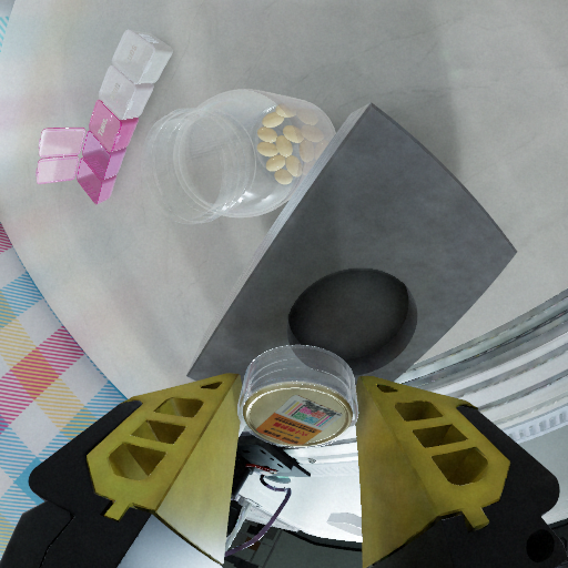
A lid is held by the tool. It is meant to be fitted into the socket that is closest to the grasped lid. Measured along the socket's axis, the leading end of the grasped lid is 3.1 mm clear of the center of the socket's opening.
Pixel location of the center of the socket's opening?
[354, 329]

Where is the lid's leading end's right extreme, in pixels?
[354, 381]

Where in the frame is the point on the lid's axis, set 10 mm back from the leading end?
[298, 408]

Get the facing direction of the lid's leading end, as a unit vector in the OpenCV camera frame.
[0.08, -0.46, 0.89]

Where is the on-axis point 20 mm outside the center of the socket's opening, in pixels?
[365, 375]

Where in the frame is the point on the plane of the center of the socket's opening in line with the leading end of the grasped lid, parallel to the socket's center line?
[299, 379]

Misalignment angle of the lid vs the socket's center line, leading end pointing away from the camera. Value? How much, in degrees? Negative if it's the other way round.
1

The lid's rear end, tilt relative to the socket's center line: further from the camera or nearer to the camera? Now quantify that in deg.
Nearer, 1°

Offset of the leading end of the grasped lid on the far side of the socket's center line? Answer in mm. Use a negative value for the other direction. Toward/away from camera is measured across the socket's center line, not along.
20

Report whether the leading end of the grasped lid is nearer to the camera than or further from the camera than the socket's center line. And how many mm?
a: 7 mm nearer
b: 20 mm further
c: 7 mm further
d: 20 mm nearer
b
